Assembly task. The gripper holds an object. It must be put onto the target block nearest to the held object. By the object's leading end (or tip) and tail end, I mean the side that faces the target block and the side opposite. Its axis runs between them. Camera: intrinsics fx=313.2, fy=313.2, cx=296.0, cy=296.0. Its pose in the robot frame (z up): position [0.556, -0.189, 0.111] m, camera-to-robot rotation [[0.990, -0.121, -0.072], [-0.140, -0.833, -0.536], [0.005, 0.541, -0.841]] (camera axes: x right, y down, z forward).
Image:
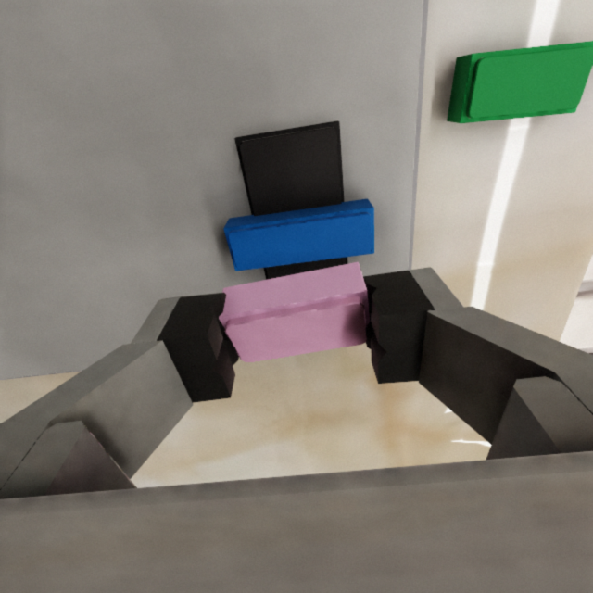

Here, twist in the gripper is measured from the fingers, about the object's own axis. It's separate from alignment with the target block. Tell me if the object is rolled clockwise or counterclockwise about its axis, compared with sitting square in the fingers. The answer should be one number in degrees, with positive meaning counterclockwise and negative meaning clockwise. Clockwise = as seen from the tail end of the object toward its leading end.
5

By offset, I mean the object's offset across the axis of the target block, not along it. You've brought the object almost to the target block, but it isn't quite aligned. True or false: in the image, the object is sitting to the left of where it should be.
True

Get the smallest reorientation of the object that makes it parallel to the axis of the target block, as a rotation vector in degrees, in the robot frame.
[-10, 0, 0]

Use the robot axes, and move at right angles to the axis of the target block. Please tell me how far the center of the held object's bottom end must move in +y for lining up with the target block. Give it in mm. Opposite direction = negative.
1.7

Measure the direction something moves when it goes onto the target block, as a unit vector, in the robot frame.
[0.00, 0.00, -1.00]

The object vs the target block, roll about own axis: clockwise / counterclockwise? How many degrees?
Counterclockwise, 4°

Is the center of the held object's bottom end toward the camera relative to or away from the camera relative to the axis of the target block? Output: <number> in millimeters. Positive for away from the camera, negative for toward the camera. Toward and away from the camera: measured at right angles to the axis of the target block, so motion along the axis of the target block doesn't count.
1.9

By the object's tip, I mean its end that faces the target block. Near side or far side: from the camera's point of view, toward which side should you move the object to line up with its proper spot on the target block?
Near side

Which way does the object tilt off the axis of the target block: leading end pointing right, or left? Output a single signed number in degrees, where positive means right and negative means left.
-1

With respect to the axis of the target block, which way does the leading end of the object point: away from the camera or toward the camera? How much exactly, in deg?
Toward, 10°

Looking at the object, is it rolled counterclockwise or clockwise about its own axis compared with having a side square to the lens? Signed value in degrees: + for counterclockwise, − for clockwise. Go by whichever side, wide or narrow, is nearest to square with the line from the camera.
10

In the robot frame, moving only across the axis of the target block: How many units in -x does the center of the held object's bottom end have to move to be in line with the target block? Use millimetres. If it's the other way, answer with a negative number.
-1.9
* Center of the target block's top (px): (300, 243)
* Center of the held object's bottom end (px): (296, 299)
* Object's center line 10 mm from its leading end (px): (297, 330)
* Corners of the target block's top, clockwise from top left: (225, 232), (372, 212), (372, 253), (236, 271)
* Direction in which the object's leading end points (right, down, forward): [-0.04, -0.67, 0.74]
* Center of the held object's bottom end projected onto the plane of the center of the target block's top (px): (295, 249)
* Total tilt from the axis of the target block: 10°
